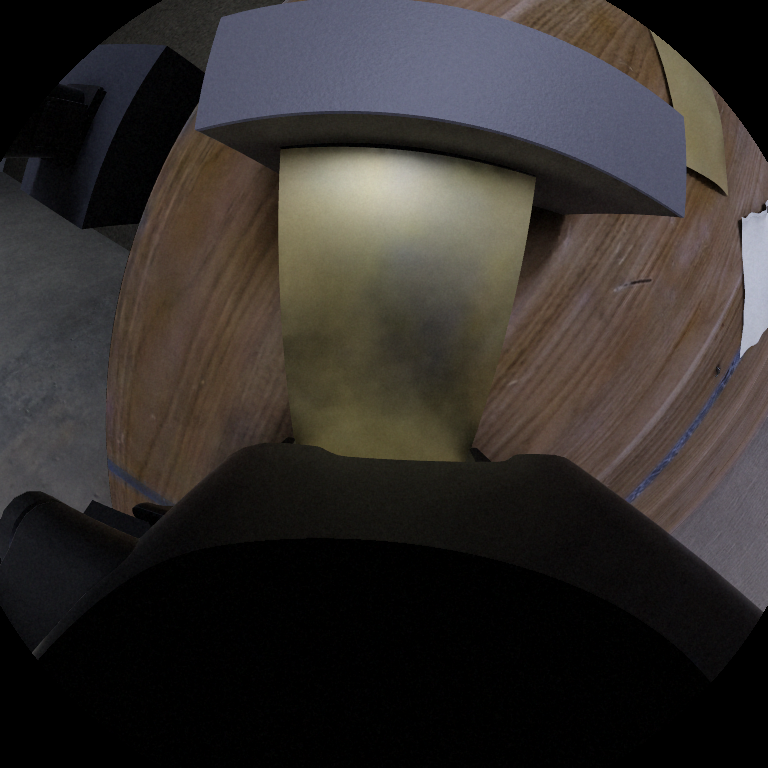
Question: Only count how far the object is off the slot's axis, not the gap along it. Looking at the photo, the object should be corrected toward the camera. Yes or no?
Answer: No
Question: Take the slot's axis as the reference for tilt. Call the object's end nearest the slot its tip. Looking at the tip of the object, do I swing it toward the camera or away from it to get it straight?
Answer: Away
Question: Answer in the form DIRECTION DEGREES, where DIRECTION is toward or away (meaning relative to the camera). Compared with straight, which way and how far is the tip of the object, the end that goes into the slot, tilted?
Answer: toward 5.8
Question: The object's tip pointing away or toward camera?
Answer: toward
